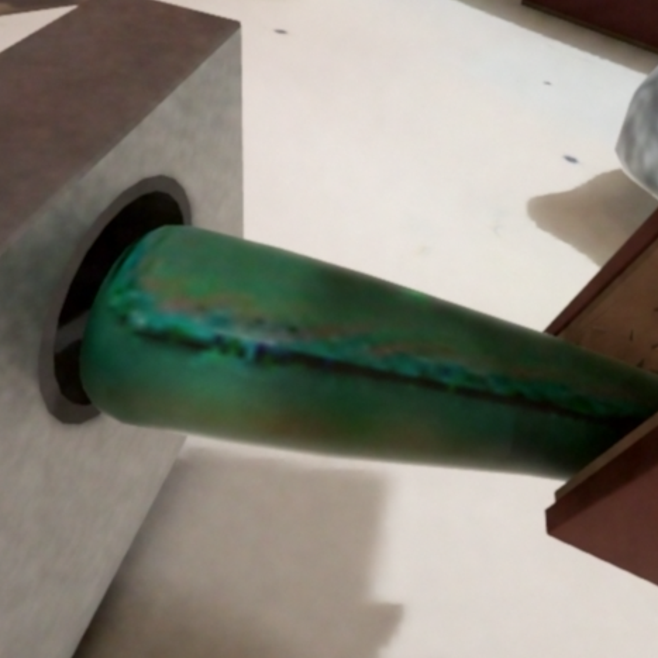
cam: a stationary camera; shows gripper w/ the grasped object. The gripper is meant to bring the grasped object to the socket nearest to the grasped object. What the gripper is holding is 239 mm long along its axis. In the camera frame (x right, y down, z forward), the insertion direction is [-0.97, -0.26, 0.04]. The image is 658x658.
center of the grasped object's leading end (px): [126, 310]
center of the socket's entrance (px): [130, 292]
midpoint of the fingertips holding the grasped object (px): [602, 450]
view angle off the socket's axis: 66 degrees
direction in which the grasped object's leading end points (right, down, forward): [-0.98, -0.22, 0.00]
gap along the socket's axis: 0.0004 m
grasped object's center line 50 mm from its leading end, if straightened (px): [443, 398]
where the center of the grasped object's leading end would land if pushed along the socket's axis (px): [124, 310]
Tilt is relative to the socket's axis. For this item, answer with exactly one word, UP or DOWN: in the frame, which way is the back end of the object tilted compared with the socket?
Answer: UP
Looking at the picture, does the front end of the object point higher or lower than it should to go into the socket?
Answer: lower
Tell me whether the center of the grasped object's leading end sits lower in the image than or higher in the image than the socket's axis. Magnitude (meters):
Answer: lower, 0.0027 m
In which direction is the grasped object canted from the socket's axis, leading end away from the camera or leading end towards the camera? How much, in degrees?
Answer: towards, 2 degrees
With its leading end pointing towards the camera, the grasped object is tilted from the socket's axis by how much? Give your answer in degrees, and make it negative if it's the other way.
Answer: 2
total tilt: 3 degrees
